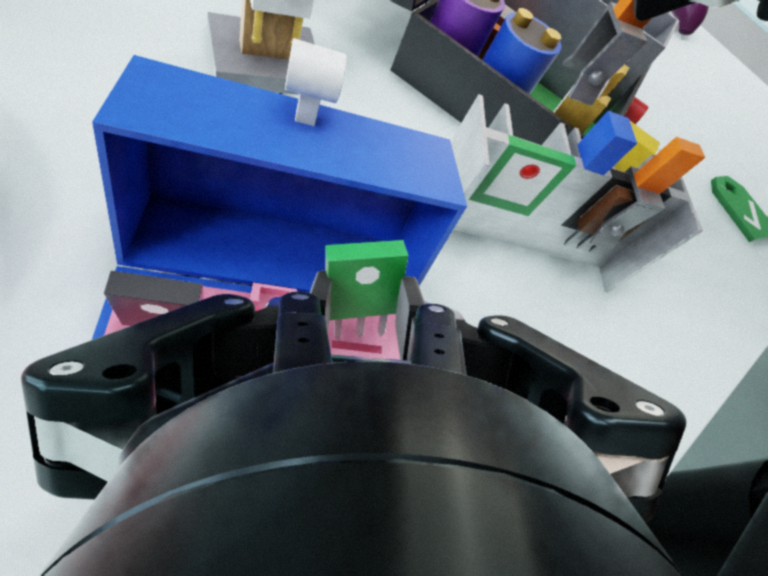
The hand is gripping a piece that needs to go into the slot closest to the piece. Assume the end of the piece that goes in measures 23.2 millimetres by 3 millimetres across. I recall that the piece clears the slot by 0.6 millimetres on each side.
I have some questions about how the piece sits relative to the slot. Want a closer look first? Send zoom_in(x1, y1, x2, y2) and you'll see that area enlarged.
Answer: zoom_in(270, 240, 450, 420)
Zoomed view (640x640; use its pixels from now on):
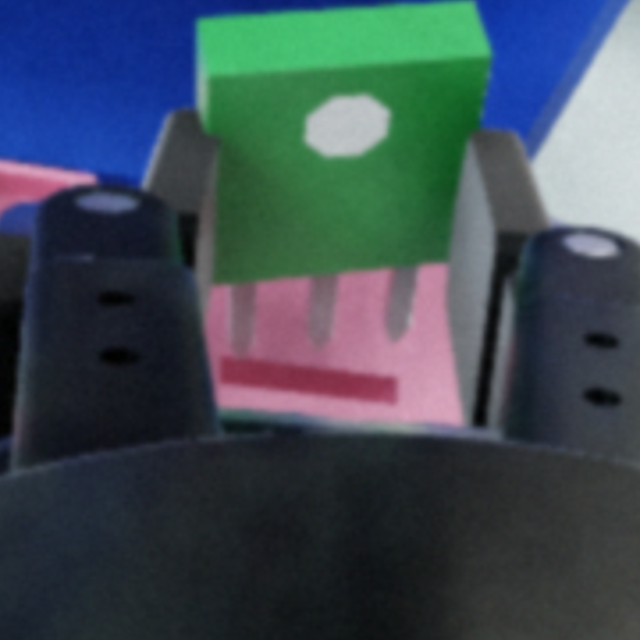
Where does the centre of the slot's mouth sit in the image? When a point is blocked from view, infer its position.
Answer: [310, 380]
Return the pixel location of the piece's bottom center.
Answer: [317, 347]
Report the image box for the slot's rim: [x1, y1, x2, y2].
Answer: [219, 357, 398, 402]
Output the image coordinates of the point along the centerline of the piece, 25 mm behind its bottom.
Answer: [329, 219]
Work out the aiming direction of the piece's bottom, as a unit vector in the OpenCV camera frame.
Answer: [-0.09, 0.68, 0.72]
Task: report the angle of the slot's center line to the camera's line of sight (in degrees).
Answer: 27
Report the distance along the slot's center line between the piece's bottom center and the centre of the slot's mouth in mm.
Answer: 11.0 mm
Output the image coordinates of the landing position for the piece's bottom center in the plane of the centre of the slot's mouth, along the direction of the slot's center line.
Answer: [295, 379]
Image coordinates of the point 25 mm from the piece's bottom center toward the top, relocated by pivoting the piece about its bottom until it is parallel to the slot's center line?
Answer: [376, 264]
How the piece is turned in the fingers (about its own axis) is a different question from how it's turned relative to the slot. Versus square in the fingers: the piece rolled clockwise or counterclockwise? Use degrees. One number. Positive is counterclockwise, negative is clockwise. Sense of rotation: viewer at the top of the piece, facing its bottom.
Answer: +13
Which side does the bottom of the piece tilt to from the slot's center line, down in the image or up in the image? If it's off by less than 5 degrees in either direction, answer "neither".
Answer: Down
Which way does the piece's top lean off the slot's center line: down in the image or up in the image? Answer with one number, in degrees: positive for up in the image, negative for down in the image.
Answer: +13
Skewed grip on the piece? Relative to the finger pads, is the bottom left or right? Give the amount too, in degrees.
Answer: 1 degree right
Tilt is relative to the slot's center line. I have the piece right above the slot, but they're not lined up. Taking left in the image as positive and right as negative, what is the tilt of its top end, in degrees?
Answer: 13°
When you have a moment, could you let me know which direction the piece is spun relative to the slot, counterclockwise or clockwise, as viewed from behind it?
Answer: Counterclockwise
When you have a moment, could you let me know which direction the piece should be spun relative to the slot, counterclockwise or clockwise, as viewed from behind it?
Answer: Clockwise
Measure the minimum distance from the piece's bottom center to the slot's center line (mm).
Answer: 2.1
